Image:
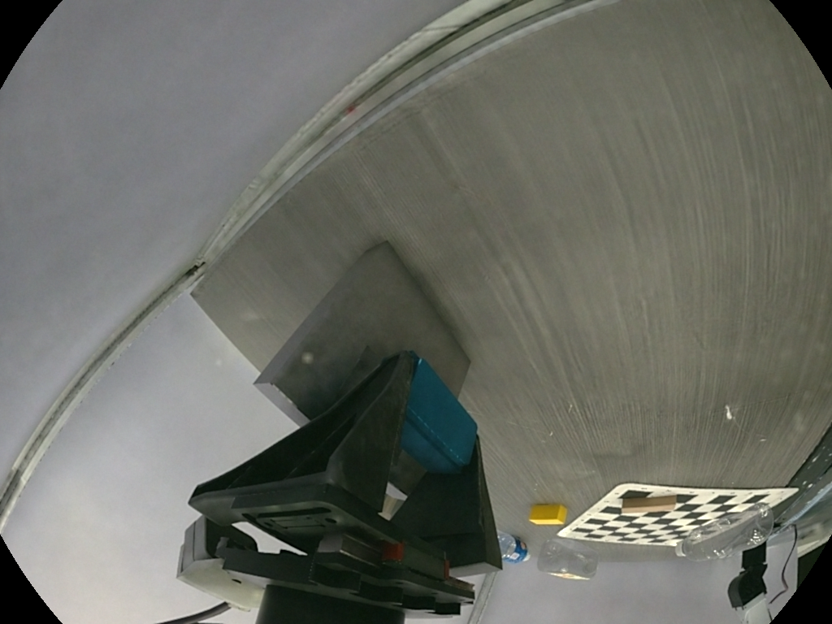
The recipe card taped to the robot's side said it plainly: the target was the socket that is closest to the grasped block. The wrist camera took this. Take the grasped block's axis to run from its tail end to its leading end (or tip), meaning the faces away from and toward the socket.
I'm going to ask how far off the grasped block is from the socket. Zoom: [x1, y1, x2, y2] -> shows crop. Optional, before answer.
[260, 330, 470, 540]
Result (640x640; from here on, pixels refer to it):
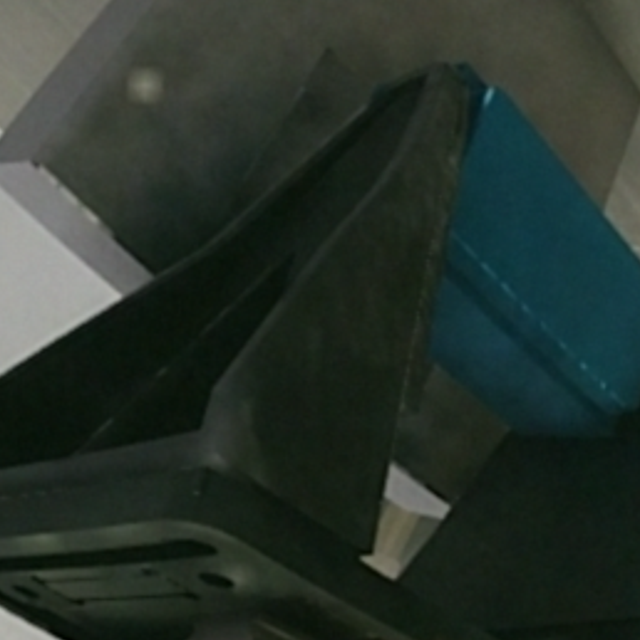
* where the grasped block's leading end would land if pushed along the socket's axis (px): [411, 273]
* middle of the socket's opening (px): [399, 248]
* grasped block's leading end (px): [453, 274]
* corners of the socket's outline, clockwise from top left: [328, 44], [530, 272], [465, 424], [222, 209]
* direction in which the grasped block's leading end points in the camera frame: [-0.78, 0.28, 0.56]
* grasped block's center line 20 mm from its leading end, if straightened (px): [548, 275]

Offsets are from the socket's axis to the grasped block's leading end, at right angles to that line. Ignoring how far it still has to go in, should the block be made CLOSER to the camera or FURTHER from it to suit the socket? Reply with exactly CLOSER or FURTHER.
CLOSER

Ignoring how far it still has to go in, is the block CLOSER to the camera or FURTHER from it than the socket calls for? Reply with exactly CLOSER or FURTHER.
FURTHER

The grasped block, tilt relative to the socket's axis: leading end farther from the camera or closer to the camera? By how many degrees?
closer, 2 degrees

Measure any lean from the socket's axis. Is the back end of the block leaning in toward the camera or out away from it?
away

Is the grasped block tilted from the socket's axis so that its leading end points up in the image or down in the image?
down

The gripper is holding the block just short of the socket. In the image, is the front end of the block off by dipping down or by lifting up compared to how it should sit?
down
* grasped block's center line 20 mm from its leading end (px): [551, 264]
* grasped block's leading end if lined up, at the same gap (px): [440, 248]
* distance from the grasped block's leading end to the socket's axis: 5.6 mm
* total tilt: 5 degrees
